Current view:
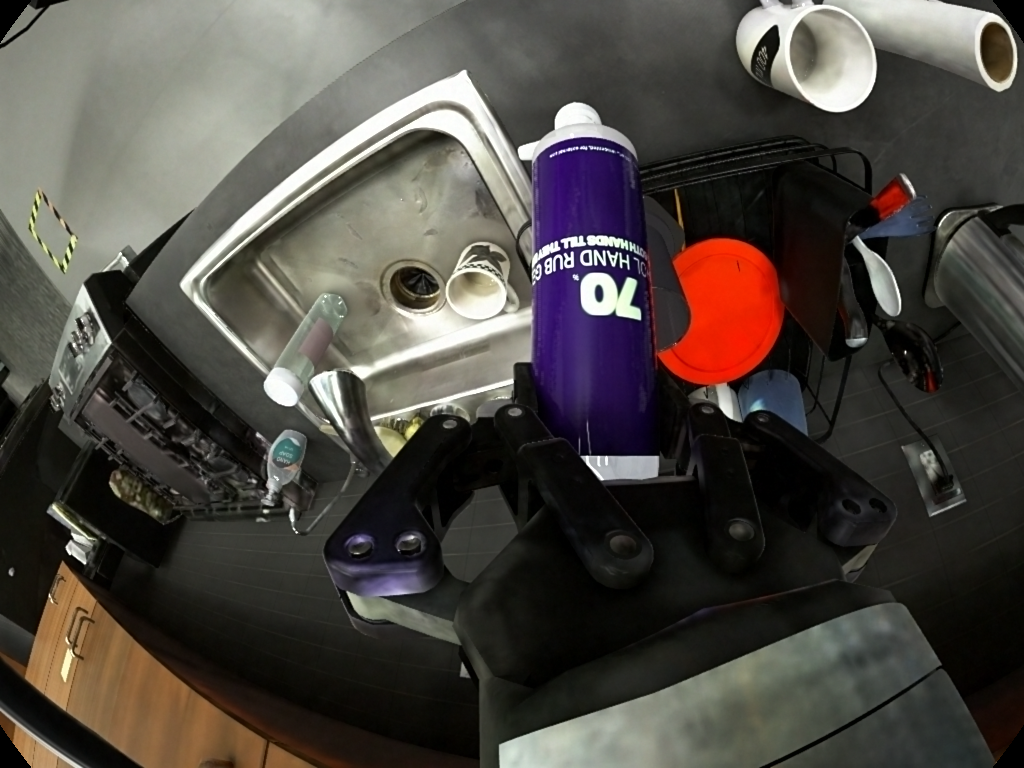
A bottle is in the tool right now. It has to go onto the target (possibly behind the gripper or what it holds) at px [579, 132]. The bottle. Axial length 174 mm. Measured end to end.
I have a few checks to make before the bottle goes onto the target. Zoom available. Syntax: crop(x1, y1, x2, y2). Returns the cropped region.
crop(430, 30, 710, 310)
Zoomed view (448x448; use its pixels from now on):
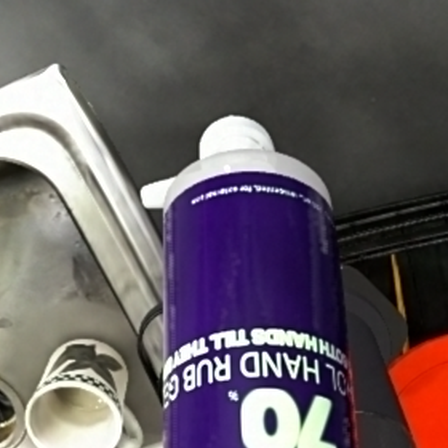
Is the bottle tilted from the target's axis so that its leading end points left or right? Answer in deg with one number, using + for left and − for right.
+3.1
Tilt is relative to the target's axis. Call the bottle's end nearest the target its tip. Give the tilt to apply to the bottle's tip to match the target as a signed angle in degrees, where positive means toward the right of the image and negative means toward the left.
+3.1°
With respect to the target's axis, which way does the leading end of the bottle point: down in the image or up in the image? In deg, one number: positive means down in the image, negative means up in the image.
-33.2
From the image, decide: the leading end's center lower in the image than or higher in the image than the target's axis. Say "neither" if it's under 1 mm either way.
neither
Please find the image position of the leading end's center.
(246, 198)
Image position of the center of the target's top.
(239, 164)
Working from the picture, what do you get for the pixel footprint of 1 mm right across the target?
2.9
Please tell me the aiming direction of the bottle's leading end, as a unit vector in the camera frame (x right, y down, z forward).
[0.03, -0.98, 0.17]
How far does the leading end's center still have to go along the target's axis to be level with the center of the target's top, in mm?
Unclear from nearly end-on: roughly 31 to 57 mm. A look from the side would settle it.
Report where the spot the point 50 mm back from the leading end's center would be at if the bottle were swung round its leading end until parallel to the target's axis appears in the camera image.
(258, 257)
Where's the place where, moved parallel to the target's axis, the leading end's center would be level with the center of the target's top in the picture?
(240, 166)
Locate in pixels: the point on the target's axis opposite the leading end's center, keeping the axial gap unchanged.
(245, 196)
